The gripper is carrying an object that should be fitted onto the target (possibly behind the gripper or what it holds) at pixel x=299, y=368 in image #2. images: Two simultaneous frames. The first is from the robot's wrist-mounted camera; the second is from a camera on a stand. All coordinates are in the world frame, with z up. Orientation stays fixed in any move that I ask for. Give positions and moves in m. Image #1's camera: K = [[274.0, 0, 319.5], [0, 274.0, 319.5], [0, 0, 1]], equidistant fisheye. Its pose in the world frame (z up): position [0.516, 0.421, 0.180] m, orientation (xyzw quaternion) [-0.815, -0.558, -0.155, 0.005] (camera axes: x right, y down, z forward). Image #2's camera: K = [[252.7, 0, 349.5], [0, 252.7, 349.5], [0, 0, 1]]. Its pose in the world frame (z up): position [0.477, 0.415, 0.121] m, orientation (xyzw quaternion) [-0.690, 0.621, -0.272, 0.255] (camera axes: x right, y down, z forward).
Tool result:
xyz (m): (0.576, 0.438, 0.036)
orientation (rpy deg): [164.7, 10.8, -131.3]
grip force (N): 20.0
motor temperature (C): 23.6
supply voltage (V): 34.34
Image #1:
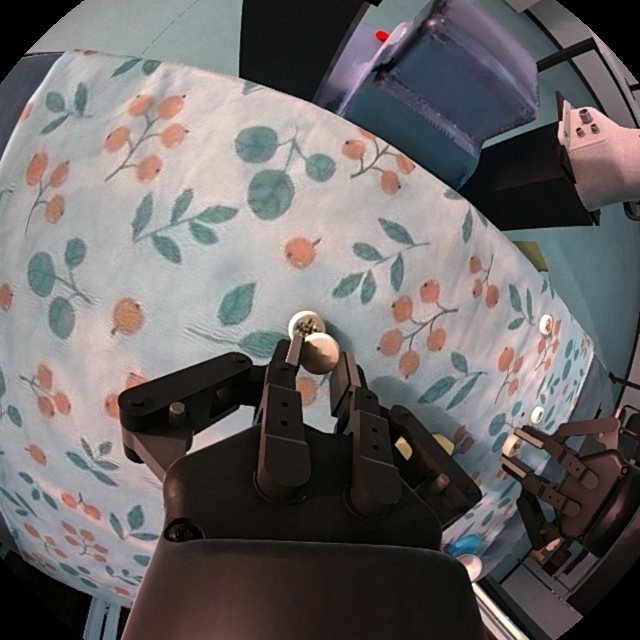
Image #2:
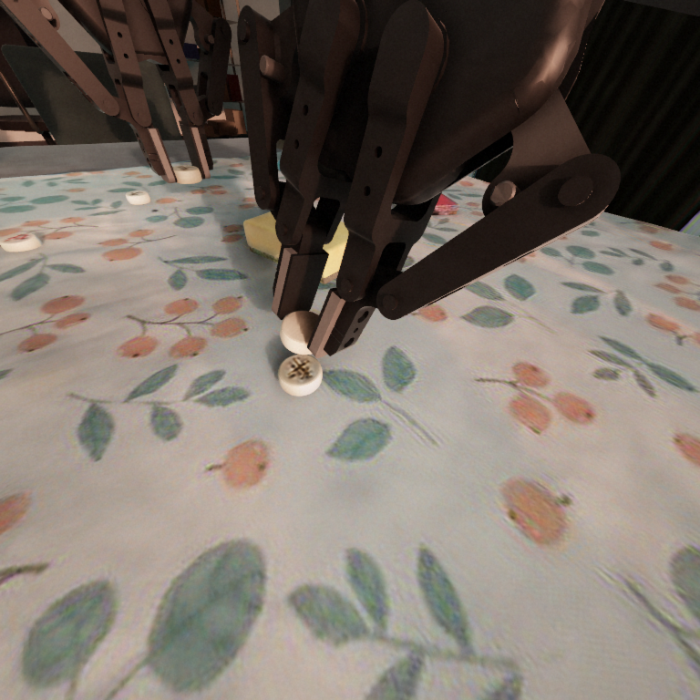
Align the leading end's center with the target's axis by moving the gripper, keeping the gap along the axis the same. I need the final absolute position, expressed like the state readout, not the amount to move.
(0.565, 0.439, 0.036)

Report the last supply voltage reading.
34.34 V
